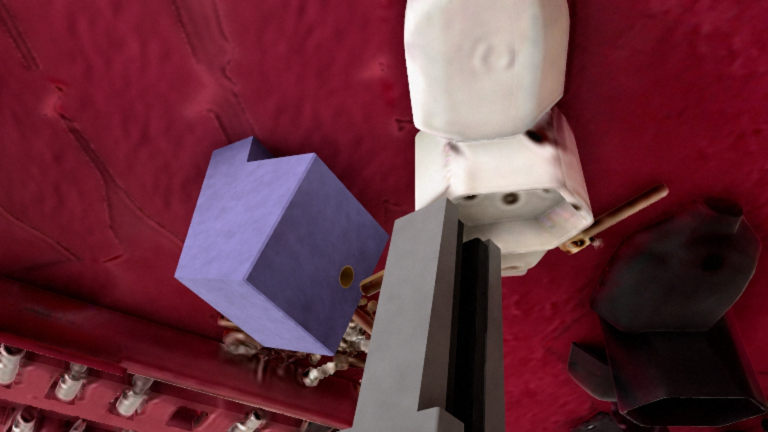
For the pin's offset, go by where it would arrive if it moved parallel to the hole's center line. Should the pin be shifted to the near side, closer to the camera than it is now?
No

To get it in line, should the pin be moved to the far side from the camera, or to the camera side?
To the far side from the camera, 2 mm.

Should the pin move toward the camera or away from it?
away

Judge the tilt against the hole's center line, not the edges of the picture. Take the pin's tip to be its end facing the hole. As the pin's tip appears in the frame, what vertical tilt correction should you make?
Tip tilted up

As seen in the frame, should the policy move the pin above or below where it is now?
Above

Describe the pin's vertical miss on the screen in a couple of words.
Too far down

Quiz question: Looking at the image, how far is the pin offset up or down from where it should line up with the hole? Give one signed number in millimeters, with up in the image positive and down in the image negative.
-3 mm

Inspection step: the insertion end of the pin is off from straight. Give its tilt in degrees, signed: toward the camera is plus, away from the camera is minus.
13°
